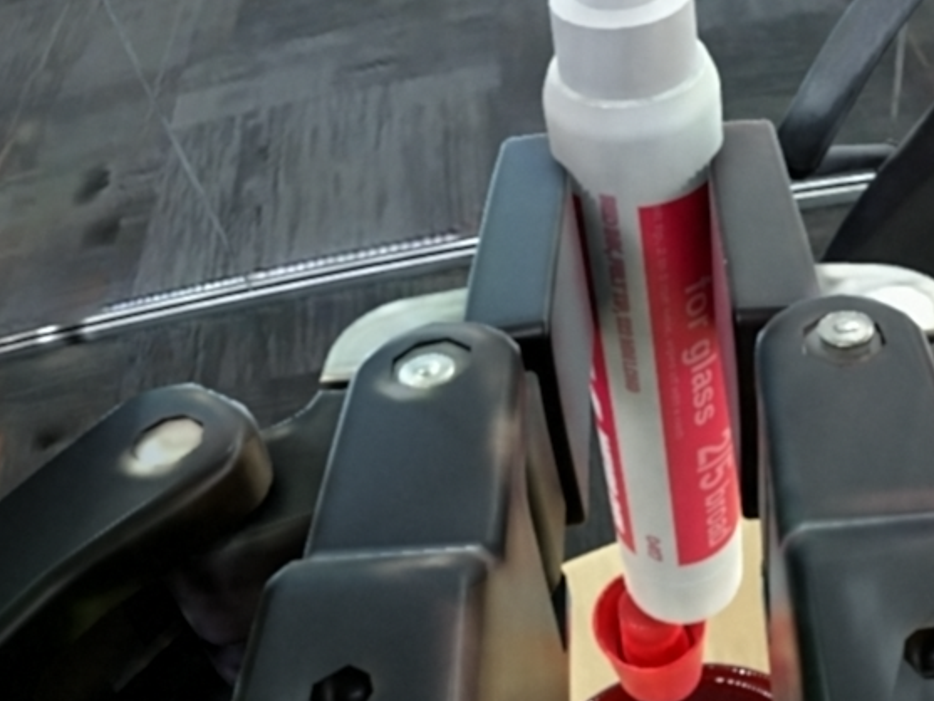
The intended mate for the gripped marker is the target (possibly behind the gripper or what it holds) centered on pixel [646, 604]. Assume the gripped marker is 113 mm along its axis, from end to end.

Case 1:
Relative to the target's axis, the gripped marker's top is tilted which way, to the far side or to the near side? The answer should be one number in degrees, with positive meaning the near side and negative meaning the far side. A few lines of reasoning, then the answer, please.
If it were straight, the gripped marker would be seen about 26° from end-on
It's seen about 30° from end-on
Its top leans 30 - 26 = 4° to the far side, so its lower end points to the near side
So: -4
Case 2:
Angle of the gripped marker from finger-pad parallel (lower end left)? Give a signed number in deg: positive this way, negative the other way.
0
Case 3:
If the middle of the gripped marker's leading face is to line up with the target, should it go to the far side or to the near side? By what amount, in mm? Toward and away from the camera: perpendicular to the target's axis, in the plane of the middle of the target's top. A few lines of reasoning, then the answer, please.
Lower end at (683, 574), target at (646, 604)
Gap along the axis ≈ 2.9 mm
Pushed straight on, it lands at (684, 582)
Its miss has a component of 14.5 px to the far side
Scale that way ≈ 5.68 px/mm
Offset = 14.5 / 5.68 = 2.6 mm
So: 2.6 mm to the near side
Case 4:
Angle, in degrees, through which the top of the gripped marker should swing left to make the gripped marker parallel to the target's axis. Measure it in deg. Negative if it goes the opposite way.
1
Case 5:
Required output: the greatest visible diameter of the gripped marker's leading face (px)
116
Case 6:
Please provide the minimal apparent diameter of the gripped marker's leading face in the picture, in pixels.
99
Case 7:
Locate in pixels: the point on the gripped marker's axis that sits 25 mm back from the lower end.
(673, 482)
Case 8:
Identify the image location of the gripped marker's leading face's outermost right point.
(740, 564)
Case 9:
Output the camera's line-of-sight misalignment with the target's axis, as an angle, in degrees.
25
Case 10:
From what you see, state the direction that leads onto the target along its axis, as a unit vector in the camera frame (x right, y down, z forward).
[0.07, 0.59, 0.81]
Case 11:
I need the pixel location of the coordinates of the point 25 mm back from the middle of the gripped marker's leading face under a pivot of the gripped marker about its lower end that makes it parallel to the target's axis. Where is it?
(672, 493)
